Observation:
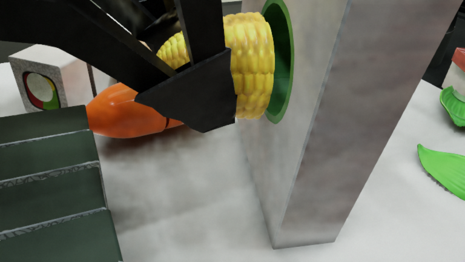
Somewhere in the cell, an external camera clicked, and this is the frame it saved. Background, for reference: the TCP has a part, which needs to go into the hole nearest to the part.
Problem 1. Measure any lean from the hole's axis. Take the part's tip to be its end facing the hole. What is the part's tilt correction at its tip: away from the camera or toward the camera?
The tip needs 5° toward the camera.

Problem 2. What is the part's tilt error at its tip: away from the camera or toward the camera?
The tip is off by 5° away from the camera.

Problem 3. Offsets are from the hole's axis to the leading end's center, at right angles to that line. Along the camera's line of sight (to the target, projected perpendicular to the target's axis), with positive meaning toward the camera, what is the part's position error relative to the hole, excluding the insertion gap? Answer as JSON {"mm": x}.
{"mm": -3.7}

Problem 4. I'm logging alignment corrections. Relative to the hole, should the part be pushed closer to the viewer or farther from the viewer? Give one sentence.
It should be pushed closer to the viewer.

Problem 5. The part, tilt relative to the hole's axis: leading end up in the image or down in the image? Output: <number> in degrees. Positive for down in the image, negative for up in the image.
1

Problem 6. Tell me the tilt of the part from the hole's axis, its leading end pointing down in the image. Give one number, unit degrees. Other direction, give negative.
1
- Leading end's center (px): (255, 65)
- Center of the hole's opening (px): (271, 59)
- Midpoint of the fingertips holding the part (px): (211, 91)
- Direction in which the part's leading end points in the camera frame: [0.96, -0.05, 0.26]

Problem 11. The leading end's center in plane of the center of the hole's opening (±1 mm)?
No
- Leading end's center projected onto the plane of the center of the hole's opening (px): (269, 65)
